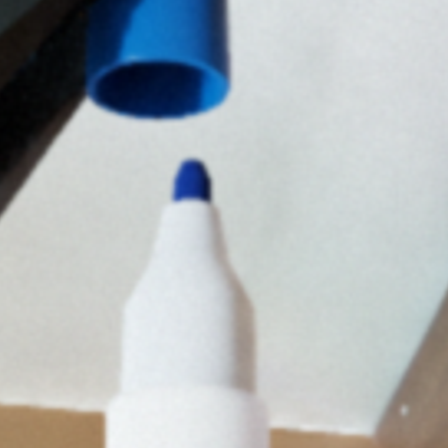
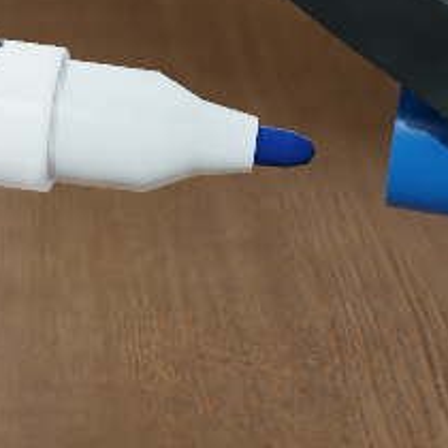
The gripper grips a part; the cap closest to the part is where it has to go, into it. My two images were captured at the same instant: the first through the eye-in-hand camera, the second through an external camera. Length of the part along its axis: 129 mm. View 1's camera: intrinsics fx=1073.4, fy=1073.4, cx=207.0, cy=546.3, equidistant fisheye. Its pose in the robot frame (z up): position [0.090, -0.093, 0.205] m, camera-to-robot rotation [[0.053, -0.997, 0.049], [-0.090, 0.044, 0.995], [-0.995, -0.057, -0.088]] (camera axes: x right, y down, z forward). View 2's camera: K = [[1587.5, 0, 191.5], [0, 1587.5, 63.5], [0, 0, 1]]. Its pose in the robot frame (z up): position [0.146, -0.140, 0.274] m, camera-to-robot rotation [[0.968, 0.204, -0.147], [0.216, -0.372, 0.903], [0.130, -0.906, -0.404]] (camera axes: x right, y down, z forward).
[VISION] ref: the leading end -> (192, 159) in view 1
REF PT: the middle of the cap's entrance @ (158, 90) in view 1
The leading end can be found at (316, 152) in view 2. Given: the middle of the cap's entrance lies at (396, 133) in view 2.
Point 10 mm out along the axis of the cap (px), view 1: (157, 175)
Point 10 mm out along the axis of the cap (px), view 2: (301, 119)
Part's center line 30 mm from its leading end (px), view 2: (35, 116)
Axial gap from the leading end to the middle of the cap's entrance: 8 mm
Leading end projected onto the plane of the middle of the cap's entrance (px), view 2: (392, 164)
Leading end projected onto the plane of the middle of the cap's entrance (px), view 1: (192, 91)
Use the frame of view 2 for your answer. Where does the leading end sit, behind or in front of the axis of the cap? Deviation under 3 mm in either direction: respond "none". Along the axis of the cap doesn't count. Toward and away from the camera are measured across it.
none
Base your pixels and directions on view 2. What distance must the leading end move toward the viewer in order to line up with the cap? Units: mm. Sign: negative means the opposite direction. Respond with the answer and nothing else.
2
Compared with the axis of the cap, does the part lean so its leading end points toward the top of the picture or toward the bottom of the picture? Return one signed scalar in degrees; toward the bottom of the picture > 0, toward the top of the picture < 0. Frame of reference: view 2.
-1.7
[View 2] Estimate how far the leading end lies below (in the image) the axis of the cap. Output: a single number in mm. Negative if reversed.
3
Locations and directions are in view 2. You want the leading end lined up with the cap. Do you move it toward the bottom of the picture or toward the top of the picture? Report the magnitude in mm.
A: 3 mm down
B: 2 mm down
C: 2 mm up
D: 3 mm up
D
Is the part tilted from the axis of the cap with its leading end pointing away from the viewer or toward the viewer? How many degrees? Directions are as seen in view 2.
Away, 8.0°
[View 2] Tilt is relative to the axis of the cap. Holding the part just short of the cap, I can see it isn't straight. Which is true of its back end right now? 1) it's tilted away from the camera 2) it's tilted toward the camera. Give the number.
2
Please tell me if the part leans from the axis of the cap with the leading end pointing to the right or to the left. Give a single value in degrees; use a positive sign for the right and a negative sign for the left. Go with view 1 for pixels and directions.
1.4
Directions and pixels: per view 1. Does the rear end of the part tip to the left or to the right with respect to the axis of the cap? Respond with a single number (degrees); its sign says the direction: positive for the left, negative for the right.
1.4
